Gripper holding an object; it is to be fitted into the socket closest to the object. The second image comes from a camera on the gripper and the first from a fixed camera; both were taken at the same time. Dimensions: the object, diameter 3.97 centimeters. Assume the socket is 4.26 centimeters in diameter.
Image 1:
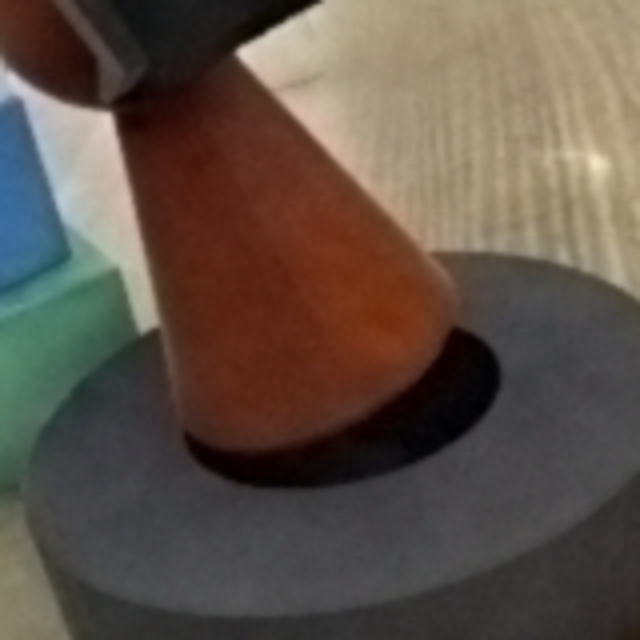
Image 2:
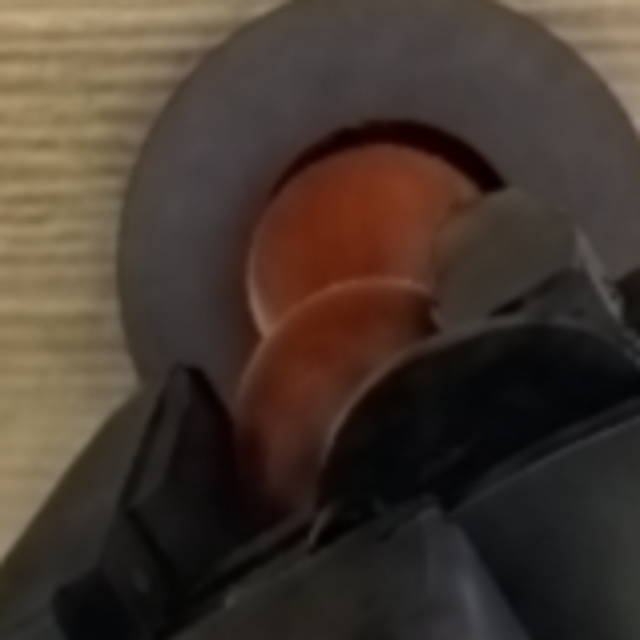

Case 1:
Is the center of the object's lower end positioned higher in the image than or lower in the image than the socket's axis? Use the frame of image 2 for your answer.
Lower
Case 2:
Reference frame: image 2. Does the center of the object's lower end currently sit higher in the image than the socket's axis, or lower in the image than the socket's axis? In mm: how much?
1.8 mm lower
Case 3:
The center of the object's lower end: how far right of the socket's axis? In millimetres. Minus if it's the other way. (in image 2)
-0.9
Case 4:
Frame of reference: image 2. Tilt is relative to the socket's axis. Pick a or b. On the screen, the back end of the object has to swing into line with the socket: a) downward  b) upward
b
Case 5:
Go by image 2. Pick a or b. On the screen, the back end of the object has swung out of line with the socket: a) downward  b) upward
a
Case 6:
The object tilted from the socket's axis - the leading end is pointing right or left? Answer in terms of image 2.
Left
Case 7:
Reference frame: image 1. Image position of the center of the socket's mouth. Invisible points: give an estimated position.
(340, 394)
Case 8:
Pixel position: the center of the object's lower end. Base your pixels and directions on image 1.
(318, 355)
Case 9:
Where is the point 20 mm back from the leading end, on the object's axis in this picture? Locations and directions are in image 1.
(252, 231)
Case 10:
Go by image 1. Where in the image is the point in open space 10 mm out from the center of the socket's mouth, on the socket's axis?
(324, 329)
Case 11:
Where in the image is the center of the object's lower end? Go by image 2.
(380, 272)
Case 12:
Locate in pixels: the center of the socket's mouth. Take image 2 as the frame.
(389, 256)
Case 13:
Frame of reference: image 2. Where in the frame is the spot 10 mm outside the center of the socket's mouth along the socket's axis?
(383, 262)
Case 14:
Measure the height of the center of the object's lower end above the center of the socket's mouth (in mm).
5.9
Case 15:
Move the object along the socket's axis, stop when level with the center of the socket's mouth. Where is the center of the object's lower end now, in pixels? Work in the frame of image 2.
(384, 269)
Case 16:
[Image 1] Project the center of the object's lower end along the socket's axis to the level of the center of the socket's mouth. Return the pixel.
(327, 393)
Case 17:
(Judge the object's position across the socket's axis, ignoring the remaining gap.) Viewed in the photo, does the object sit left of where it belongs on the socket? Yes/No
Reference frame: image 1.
Yes
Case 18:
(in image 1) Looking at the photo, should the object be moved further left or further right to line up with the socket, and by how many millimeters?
Further right, 1.6 mm
